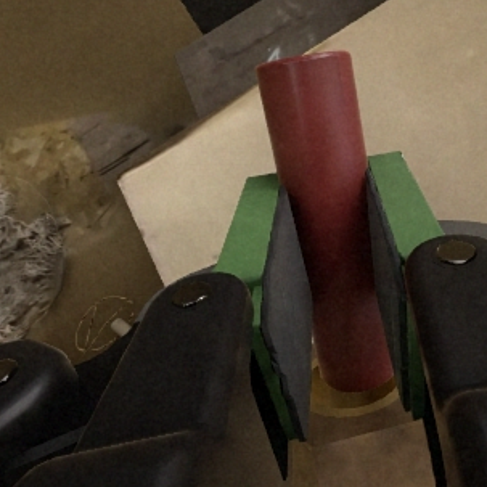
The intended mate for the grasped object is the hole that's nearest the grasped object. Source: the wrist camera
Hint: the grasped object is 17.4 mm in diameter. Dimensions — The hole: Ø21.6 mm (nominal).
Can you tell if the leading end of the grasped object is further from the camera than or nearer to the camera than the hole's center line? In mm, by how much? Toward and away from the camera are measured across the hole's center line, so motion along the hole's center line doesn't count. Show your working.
Leading end at (359, 367), hole at (353, 375)
Gap along the axis ≈ 2.0 mm
Pushed straight in, it lands at (360, 375)
Its miss has a component of 0.7 px nearer to the camera
Scale that way ≈ 2.63 px/mm
Offset = 0.7 / 2.63 = 0.3 mm
Answer: 0.3 mm nearer
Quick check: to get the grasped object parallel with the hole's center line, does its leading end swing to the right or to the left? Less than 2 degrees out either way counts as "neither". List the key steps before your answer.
Leading end at (359, 367)
50 mm back along its center line: (318, 145)
If it were straight, that would be at (321, 143)
The difference has a component of 2.9 px to the left
At about 5.15 px/mm, that's 2.9 / 5.15 = 0.6 mm
Its back end leans asin(0.6 / 50) = 1° that way, so its leading end points to the right
Answer: neither
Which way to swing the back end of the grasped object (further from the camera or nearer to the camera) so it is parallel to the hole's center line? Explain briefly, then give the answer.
If it were straight, the grasped object would be seen about 58° from end-on
It's seen about 54° from end-on
Its back end leans 58 - 54 = 4° nearer to the camera, so its leading end points further from the camera
Answer: further
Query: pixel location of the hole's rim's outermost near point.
(358, 407)
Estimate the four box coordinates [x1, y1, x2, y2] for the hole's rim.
[305, 348, 402, 408]
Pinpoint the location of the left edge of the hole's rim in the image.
(305, 385)
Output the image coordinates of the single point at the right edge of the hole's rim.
(401, 366)
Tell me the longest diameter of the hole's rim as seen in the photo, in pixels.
98
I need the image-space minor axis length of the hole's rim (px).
57
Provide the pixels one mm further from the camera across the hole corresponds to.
2.6
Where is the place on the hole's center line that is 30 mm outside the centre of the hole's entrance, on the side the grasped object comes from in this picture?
(331, 248)
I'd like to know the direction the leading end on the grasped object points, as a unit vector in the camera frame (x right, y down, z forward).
[0.16, 0.95, 0.27]
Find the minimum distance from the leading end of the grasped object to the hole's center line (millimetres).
1.6
